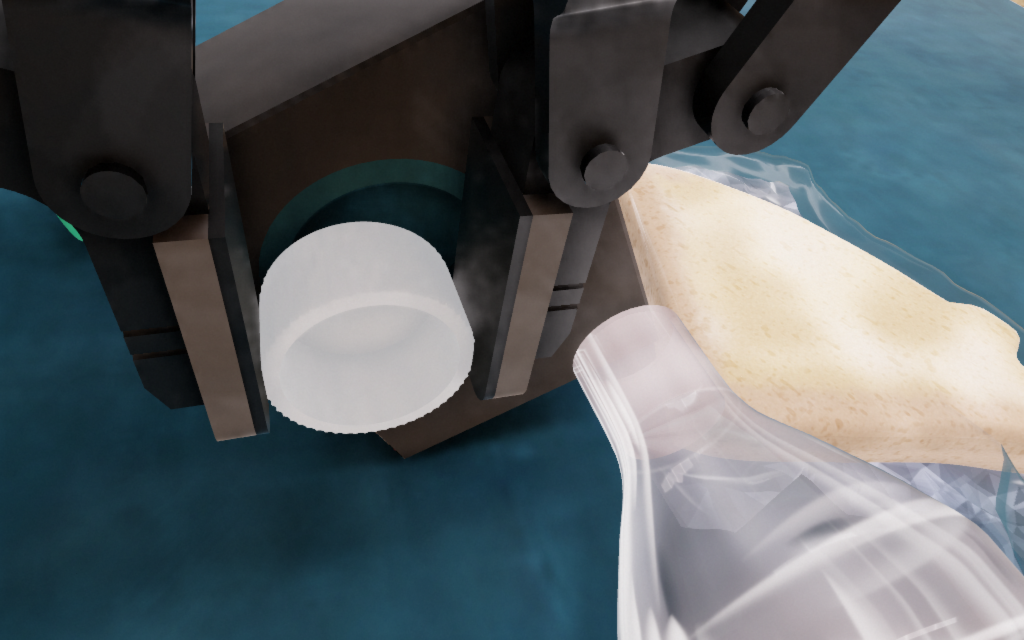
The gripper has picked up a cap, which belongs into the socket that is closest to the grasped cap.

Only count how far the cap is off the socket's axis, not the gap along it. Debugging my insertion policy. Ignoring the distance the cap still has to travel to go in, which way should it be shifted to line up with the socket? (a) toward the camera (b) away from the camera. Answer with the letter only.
a
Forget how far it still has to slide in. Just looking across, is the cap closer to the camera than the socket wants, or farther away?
farther away
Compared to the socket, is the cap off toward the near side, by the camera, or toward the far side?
Toward the far side, 2 mm.
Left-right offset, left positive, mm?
6 mm
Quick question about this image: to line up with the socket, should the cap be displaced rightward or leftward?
It should be displaced rightward.
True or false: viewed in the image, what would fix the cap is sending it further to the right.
True
